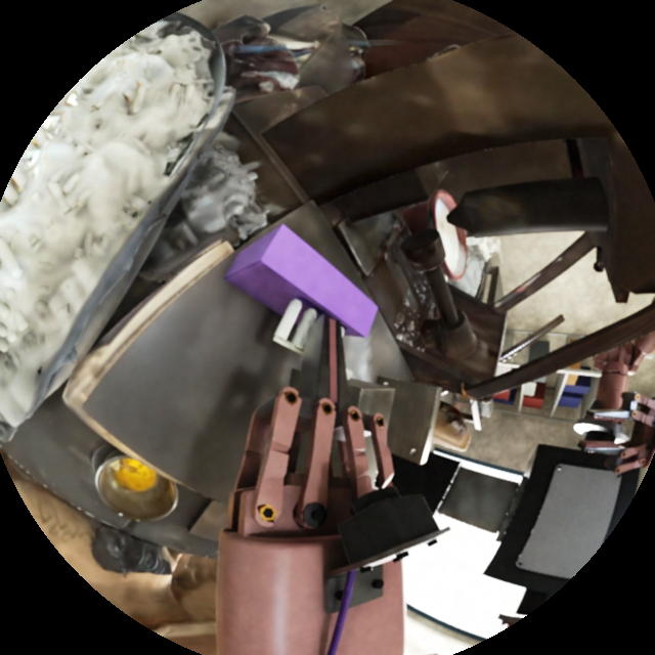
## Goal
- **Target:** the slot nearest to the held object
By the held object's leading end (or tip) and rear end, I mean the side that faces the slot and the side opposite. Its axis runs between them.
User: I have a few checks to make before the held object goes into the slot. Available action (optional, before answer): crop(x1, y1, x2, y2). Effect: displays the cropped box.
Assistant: crop(260, 250, 370, 360)
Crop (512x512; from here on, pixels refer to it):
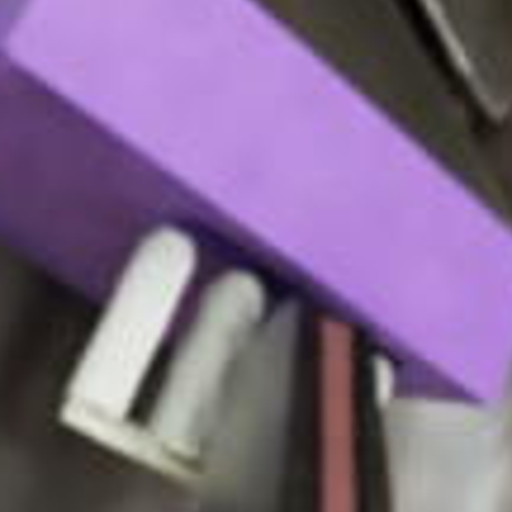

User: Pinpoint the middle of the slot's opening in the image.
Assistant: (293, 297)

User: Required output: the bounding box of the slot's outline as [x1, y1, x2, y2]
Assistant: [169, 213, 405, 369]

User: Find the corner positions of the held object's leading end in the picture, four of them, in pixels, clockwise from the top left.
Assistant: (144, 229), (163, 222), (401, 369), (377, 370)

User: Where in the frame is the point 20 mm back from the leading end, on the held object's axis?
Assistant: (225, 417)

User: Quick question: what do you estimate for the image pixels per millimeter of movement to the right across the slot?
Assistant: 6.6

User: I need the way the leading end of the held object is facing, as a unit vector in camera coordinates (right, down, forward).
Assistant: [0.38, -0.89, 0.26]

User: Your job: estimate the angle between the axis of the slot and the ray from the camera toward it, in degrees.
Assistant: 72.7

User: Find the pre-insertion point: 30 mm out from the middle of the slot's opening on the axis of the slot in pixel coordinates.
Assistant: (215, 477)

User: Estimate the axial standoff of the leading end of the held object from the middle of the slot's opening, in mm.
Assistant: 0.7

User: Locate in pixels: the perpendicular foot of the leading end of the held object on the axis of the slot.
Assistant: (292, 301)

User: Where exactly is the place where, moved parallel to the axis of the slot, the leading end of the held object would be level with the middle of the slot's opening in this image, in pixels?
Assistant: (279, 297)

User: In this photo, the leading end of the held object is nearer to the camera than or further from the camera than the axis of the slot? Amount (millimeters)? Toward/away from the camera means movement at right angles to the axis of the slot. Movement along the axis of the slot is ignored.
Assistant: Can't tell exactly from this view: probably between 1.0 mm nearer and 10.0 mm further. I'd look again from closer, or from another side.

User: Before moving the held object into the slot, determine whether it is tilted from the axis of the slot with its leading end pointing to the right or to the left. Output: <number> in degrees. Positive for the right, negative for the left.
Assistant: 0.6

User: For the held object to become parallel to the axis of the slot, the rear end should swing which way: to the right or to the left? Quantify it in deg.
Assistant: 0.6 degrees right

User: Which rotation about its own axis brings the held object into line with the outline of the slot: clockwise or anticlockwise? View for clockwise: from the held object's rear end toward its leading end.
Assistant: clockwise
